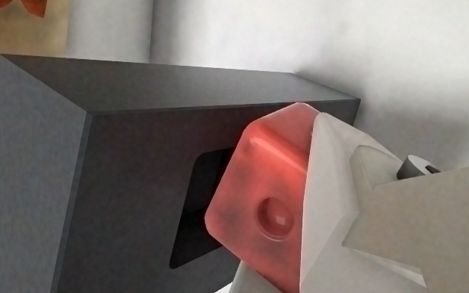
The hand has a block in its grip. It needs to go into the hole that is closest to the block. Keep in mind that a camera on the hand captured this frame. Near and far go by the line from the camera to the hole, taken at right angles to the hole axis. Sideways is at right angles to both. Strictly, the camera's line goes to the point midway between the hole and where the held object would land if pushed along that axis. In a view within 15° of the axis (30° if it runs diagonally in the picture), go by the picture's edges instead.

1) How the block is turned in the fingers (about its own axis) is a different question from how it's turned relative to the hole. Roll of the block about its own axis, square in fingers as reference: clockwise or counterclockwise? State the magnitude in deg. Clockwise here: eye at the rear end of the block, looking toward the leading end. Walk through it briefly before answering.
Across its leading end, its midline runs from (230, 201) to (276, 107)
Square in the fingers, that would run from (227, 203) to (279, 106)
So it's rolled about 7° counterclockwise
Answer: Counterclockwise, 7 deg

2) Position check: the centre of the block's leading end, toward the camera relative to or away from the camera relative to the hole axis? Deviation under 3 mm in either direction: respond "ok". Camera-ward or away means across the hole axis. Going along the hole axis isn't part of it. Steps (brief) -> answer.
Leading end at (252, 156), hole at (226, 199)
Gap along the axis ≈ 6.4 mm
Pushed straight in, it lands at (235, 147)
Its miss has a component of 19.0 px toward the camera
Scale that way ≈ 1.9 px/mm
Offset = 19.0 / 1.9 = 10.0 mm
Answer: Toward

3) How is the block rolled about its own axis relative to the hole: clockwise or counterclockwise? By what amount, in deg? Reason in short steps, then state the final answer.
Across its leading end, its midline runs from (230, 201) to (276, 107)
Matched to the hole, that would run from (228, 202) to (277, 106)
So it's rolled about 3° counterclockwise
Answer: Counterclockwise, 3 deg

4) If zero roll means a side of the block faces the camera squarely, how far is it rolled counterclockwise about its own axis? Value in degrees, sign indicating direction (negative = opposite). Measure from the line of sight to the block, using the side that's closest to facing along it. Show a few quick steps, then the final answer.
Across its leading end, its midline runs from (230, 201) to (276, 107)
Square to the camera, that would run from (217, 206) to (285, 108)
So it's rolled about 30° counterclockwise
Answer: 30

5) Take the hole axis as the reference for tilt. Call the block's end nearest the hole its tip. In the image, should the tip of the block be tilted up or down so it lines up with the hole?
down

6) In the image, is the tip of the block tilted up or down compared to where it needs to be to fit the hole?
up

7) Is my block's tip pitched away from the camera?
No.

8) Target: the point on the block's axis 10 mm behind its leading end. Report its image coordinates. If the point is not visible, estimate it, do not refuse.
(281, 176)

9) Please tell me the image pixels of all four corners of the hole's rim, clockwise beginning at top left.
(196, 153), (274, 139), (248, 233), (166, 272)

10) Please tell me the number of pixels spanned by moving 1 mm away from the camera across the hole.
1.8

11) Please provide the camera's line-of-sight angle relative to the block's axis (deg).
74 deg

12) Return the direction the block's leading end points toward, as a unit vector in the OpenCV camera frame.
[-0.82, -0.50, 0.29]

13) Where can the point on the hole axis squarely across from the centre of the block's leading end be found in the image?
(242, 209)
